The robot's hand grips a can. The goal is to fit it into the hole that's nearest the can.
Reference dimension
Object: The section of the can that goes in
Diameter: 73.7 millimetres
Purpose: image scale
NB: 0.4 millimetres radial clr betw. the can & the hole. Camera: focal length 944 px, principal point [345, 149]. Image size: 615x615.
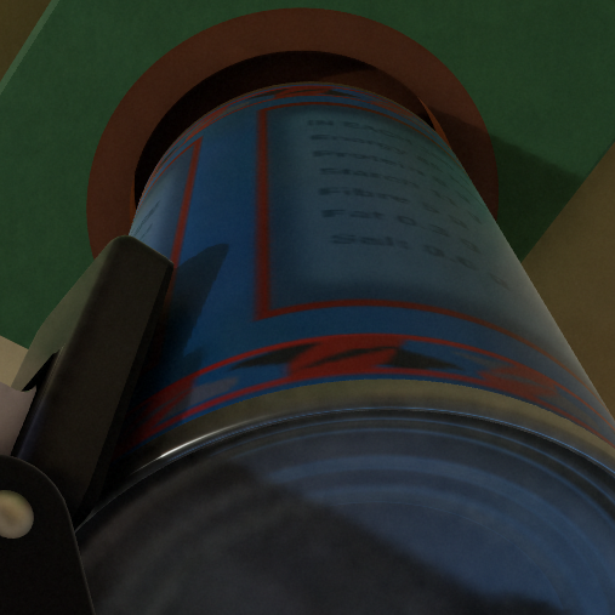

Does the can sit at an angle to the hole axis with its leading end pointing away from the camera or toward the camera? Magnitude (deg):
0 degrees
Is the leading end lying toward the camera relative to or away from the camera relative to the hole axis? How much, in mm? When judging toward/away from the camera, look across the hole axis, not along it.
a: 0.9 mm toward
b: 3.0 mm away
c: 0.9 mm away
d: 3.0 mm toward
b
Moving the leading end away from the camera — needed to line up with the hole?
No
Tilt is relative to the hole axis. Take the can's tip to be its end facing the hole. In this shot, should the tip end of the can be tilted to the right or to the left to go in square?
It should be tilted to the left.
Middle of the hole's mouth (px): [299, 213]
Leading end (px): [309, 247]
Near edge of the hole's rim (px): [256, 56]
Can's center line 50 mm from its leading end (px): [324, 376]
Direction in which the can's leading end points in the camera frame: [-0.08, -0.32, 0.94]
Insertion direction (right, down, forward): [-0.15, -0.30, 0.94]
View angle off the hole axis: 22 degrees
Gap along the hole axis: 12.5 mm
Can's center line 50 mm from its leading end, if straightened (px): [342, 370]
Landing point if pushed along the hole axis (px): [303, 225]
